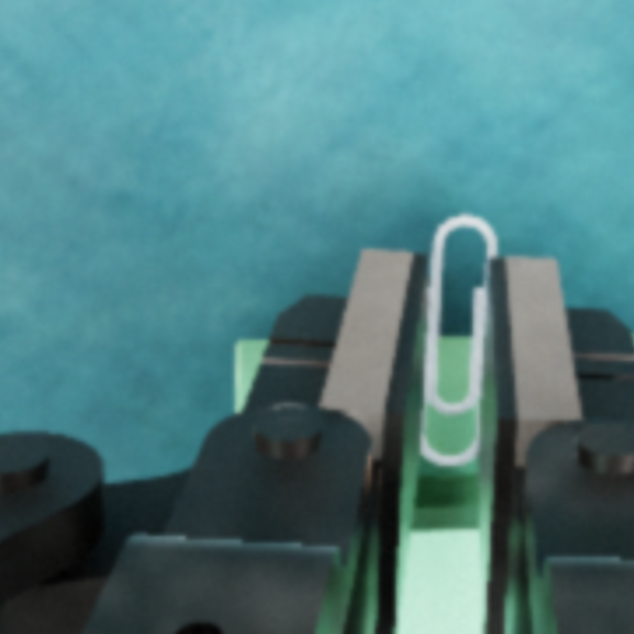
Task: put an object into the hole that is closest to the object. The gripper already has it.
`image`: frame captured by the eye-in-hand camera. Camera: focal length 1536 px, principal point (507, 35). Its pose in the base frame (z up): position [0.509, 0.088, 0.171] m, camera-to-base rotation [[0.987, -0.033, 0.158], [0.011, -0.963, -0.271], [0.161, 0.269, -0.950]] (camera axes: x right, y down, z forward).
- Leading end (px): (448, 465)
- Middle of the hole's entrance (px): (451, 490)
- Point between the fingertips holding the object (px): (453, 374)
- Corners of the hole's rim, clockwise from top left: (388, 476), (505, 473), (514, 504), (394, 508)
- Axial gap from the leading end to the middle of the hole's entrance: 1 mm
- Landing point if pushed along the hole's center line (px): (448, 470)
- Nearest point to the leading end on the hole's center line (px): (451, 485)
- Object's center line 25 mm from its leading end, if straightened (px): (462, 242)
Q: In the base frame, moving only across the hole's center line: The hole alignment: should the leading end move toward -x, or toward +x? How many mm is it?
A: 0 mm
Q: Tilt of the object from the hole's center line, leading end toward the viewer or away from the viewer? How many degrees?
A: Away, 1°
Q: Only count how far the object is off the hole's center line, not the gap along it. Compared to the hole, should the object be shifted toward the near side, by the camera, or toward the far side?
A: Toward the near side, 4 mm.
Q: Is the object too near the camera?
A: No
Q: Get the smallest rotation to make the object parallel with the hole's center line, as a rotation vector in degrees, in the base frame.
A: [0, 0, -1]
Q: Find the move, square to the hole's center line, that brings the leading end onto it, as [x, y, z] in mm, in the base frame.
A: [-0.2, 0.0, 3.8]
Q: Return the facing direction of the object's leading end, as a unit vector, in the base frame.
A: [-0.04, -1.00, -0.01]
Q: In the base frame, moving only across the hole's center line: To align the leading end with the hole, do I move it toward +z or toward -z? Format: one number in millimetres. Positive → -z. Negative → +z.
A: -4
